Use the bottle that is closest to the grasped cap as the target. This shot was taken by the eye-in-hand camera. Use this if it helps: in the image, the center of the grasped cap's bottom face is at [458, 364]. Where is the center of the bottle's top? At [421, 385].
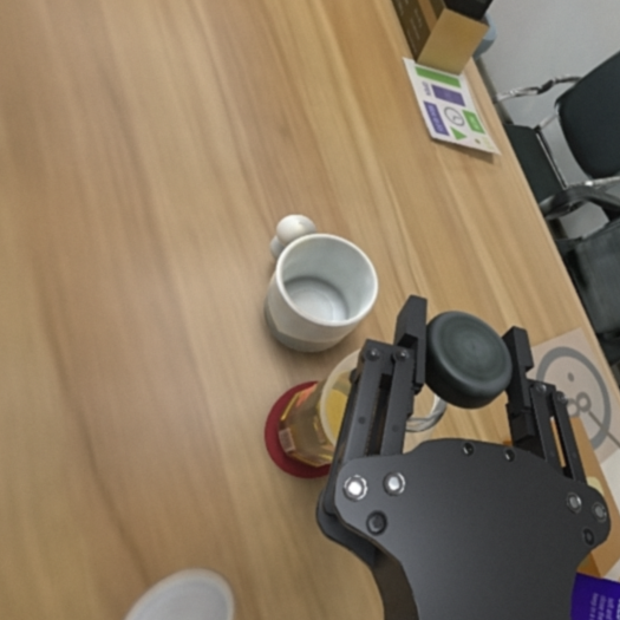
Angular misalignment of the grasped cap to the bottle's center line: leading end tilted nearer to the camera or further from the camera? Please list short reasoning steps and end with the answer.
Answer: Leading end at [458, 364]
10 mm back along its center line: [470, 351]
If it were straight, that would be at [471, 358]
The difference has a component of 2.4 px further from the camera
At about 1.96 px/mm, that's 2.4 / 1.96 = 1.2 mm
Its back end leans asin(1.2 / 10) = 7° that way, so its leading end points nearer to the camera
Answer: nearer
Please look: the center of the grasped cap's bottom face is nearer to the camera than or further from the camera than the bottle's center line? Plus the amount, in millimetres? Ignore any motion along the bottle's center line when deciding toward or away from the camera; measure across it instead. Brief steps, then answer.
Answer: Leading end at [458, 364], bottle at [421, 385]
Gap along the axis ≈ 37.2 mm
Pushed straight on, it lands at [418, 380]
Its miss has a component of 1.5 px nearer to the camera
Scale that way ≈ 1.75 px/mm
Offset = 1.5 / 1.75 = 0.9 mm
Answer: nearer, 0.9 mm
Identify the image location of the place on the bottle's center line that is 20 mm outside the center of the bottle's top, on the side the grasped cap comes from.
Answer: [441, 377]
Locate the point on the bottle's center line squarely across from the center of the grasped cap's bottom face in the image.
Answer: [462, 369]
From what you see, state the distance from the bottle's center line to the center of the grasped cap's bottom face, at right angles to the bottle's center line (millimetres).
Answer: 3.0 mm
